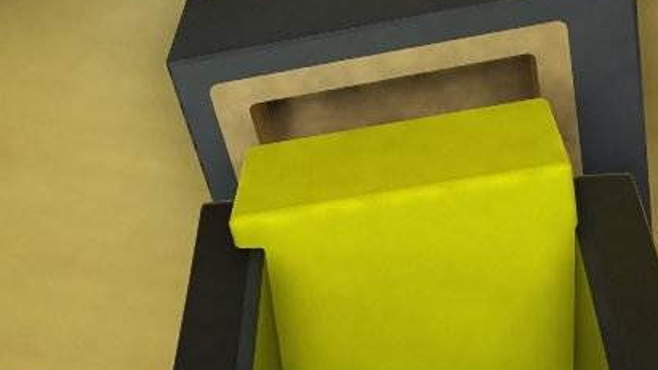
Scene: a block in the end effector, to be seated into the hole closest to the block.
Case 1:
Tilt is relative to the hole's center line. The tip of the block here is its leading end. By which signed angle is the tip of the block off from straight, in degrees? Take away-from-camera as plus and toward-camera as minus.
+6°
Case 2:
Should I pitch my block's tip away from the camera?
No.
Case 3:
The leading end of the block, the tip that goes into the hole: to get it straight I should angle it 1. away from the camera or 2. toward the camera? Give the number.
2
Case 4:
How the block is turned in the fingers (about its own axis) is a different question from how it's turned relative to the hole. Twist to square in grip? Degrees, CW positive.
+6°
